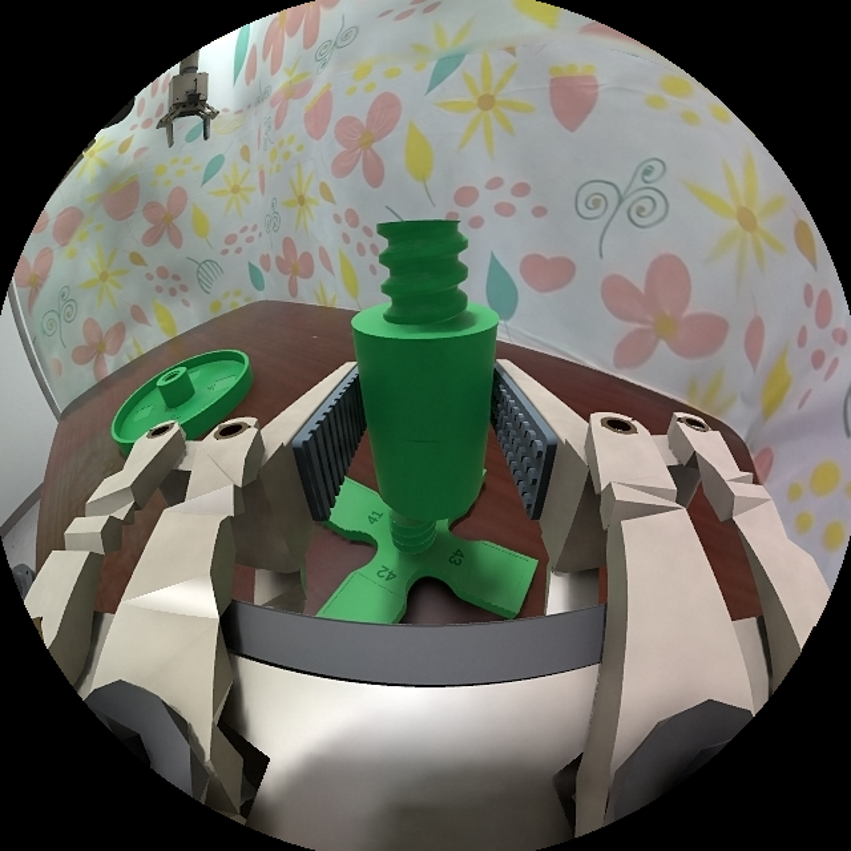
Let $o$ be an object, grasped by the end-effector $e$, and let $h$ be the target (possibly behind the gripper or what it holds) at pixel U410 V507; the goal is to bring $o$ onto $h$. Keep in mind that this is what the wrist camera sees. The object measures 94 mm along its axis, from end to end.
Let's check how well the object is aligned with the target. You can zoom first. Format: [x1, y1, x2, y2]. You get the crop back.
[260, 250, 550, 540]
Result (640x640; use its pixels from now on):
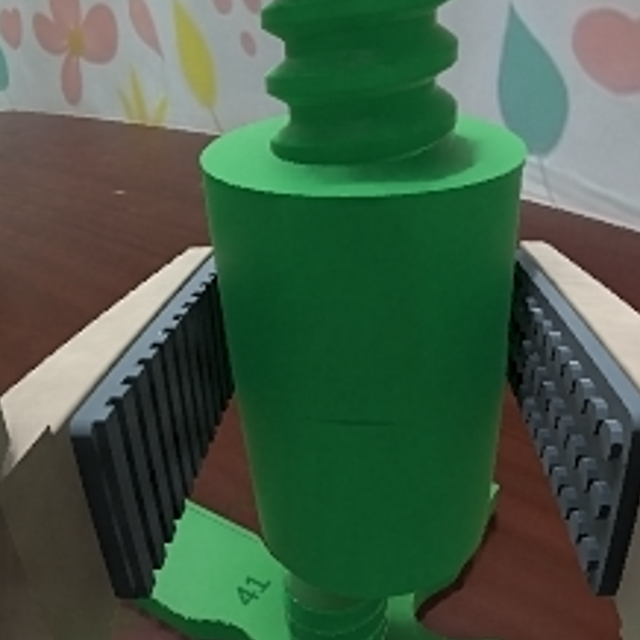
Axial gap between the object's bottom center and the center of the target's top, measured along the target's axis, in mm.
22.9 mm
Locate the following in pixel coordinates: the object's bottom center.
(373, 506)
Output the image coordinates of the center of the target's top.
(331, 569)
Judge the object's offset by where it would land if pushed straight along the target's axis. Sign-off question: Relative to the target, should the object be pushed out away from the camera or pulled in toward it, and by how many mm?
Out away from the camera, 2.7 mm
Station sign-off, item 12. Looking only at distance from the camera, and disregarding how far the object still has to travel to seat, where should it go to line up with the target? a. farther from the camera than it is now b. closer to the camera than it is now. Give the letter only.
a
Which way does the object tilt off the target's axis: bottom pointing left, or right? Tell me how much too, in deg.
right, 0.8 degrees
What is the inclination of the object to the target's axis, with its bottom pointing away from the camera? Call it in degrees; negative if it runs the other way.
-1.6
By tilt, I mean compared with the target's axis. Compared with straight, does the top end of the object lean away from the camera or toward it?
away
